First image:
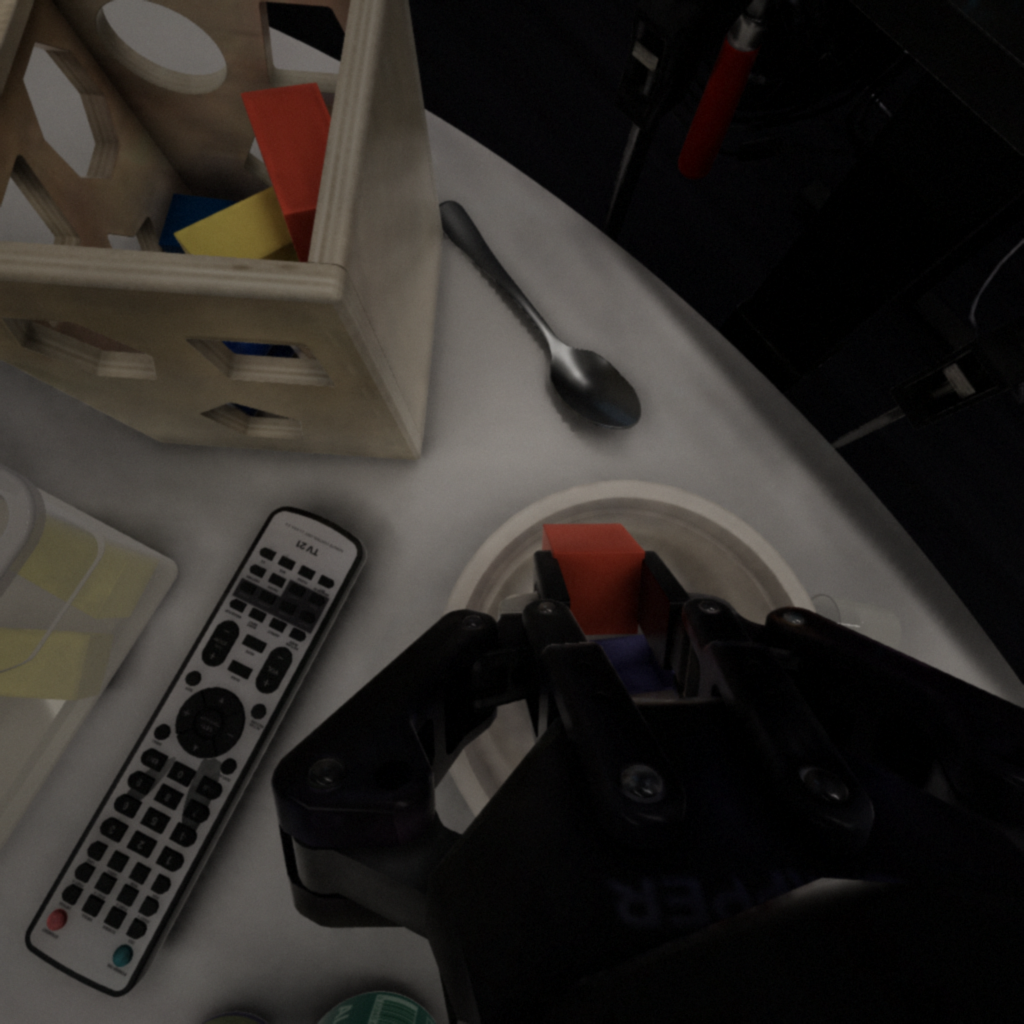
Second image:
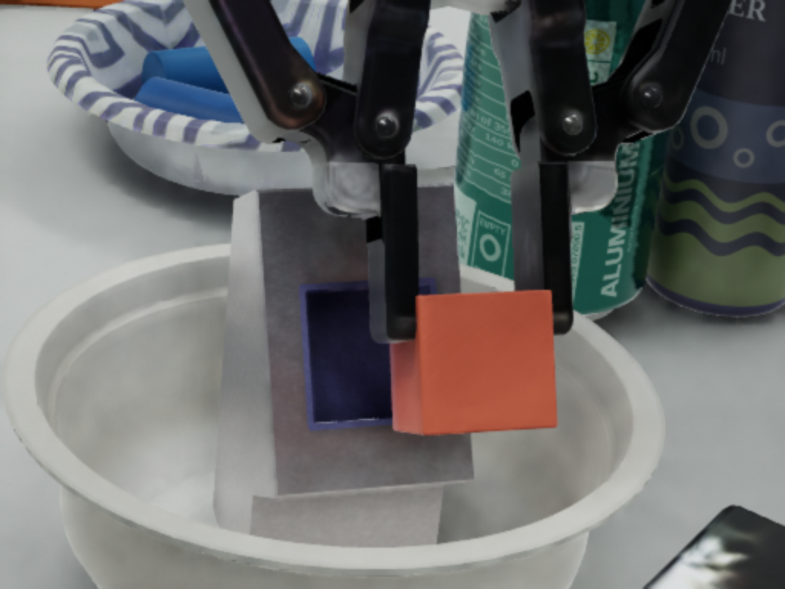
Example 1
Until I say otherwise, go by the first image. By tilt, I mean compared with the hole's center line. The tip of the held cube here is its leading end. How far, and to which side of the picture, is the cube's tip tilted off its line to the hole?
4° to the left

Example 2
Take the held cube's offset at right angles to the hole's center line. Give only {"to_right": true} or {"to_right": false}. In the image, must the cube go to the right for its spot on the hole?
{"to_right": true}

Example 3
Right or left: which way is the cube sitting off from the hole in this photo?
left

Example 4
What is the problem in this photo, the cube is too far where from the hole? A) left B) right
A

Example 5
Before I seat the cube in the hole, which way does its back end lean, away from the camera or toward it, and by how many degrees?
Away from the camera, by 4 degrees.
